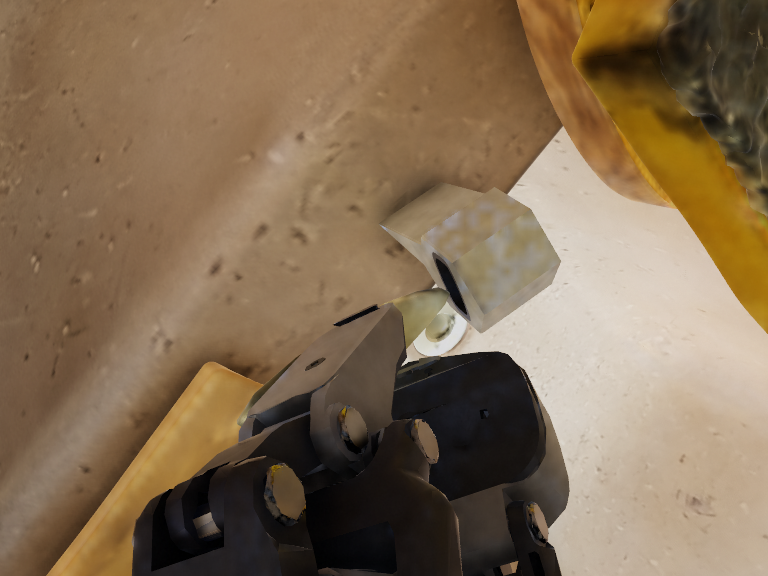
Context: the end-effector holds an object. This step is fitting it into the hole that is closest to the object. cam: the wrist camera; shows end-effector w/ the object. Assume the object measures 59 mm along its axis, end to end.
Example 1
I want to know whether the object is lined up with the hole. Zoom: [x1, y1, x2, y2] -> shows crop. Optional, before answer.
[380, 220, 500, 340]
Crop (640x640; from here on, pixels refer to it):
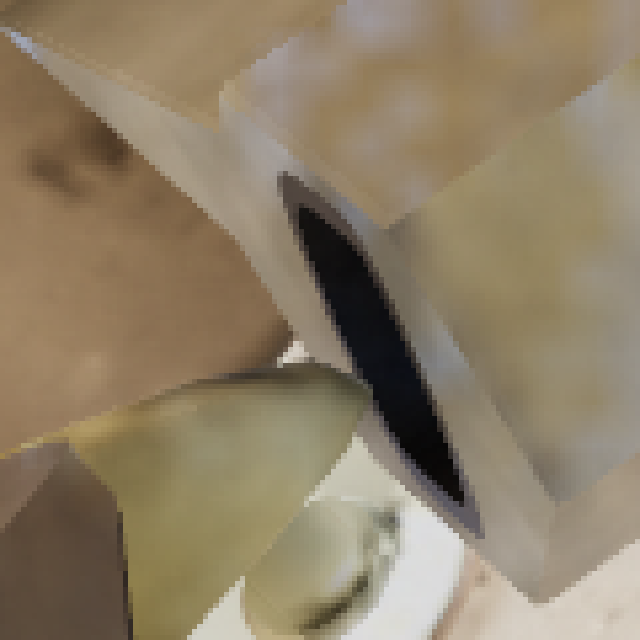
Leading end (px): (363, 376)
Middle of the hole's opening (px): (379, 354)
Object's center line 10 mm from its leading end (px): (186, 496)
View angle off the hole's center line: 76 degrees
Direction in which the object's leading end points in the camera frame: [0.82, -0.55, 0.15]
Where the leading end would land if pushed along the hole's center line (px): (394, 354)
